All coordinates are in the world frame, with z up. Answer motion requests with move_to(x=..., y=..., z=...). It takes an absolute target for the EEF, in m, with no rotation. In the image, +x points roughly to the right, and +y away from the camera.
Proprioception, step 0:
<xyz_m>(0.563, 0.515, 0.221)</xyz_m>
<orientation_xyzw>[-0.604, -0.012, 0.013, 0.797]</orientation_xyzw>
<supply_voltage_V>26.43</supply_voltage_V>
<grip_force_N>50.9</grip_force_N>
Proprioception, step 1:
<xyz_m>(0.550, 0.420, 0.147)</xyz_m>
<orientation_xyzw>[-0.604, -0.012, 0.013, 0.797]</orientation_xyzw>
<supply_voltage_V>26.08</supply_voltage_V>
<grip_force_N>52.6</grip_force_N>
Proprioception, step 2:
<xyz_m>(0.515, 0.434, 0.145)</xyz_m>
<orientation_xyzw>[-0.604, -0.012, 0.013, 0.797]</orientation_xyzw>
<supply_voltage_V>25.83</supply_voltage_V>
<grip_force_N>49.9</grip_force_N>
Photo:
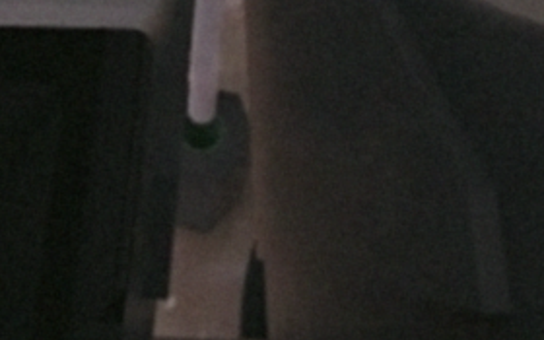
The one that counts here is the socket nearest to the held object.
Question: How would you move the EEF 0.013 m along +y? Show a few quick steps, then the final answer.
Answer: Now at (0.515, 0.434, 0.145)
Move by (0.000, 0.013, 0.000)
x: 0.515 + 0.000 = 0.515
y: 0.434 + 0.013 = 0.447
z: 0.145 + 0.000 = 0.145
=> move_to(x=0.515, y=0.447, z=0.145)
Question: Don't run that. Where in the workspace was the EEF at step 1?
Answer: (0.550, 0.420, 0.147)
